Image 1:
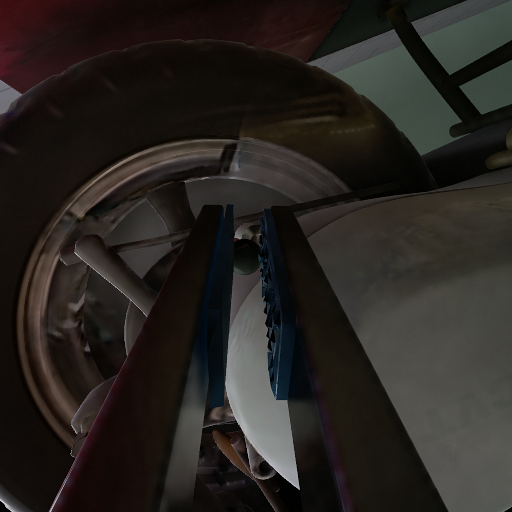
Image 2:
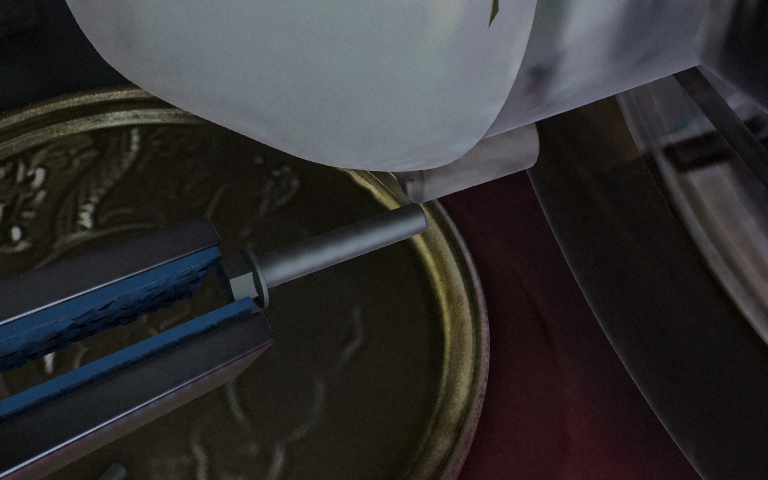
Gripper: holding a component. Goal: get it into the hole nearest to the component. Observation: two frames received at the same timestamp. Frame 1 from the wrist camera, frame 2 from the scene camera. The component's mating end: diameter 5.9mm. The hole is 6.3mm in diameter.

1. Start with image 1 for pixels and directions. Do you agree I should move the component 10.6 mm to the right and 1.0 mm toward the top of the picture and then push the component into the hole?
Yes. It's already straight, so go ahead.

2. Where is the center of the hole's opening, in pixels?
(258, 241)

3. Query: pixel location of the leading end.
(234, 244)

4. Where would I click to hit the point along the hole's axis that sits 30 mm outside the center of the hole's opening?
(272, 248)

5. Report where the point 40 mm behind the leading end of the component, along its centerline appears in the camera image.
(246, 260)

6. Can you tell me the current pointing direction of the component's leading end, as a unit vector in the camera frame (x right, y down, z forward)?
[-0.16, -0.16, 0.97]

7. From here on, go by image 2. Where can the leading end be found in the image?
(420, 216)

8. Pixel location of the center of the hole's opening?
(405, 167)

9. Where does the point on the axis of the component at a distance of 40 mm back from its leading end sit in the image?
(223, 286)

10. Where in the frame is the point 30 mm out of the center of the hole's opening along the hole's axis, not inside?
(261, 214)

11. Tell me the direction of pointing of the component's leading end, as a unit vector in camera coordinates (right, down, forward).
[0.88, -0.31, 0.36]

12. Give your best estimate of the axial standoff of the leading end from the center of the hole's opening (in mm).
1.9 mm

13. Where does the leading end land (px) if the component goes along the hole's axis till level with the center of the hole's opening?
(429, 213)

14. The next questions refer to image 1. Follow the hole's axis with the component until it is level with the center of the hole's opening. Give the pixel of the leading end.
(234, 244)

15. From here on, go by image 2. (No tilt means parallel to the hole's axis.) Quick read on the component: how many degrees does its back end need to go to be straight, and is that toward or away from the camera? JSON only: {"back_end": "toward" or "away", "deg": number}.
{"back_end": "away", "deg": 2}

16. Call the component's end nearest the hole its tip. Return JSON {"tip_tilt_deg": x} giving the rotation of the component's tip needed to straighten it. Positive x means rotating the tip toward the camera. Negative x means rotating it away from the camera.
{"tip_tilt_deg": 2}
